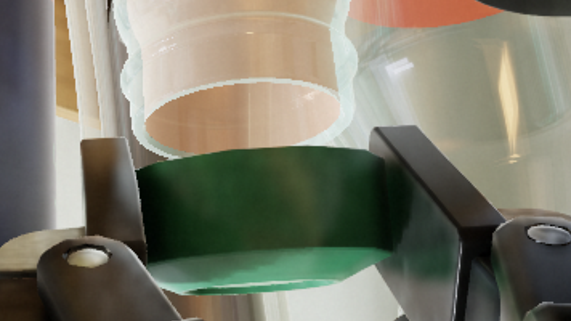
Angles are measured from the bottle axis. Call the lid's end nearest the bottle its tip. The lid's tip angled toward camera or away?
toward
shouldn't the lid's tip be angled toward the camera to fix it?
no
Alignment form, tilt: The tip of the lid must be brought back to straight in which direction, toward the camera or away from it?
The tip must be brought back 10° away from the camera.
